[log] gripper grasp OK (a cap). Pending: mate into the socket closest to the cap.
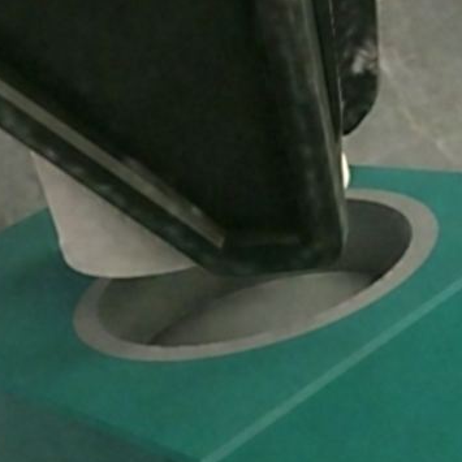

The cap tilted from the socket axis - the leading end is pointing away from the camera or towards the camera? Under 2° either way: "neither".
neither

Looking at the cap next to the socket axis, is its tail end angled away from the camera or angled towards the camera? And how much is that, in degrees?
1° away

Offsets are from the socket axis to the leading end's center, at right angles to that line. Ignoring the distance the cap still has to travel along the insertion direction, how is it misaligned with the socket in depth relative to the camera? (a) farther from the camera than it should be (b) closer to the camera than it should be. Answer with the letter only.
a

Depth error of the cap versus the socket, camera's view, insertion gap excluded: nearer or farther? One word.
farther

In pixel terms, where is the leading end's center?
(204, 212)

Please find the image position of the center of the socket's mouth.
(249, 265)

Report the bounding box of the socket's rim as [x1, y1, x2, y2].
[96, 198, 412, 346]

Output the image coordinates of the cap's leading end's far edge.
(194, 173)

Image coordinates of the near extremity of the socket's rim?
(271, 331)

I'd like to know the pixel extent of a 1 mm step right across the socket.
9.7

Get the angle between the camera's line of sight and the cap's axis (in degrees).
73

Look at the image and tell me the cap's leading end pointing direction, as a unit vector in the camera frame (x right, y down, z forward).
[0.28, 0.86, 0.44]

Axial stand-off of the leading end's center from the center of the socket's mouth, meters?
0.0057 m

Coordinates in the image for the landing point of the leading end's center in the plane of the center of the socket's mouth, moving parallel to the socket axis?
(219, 261)
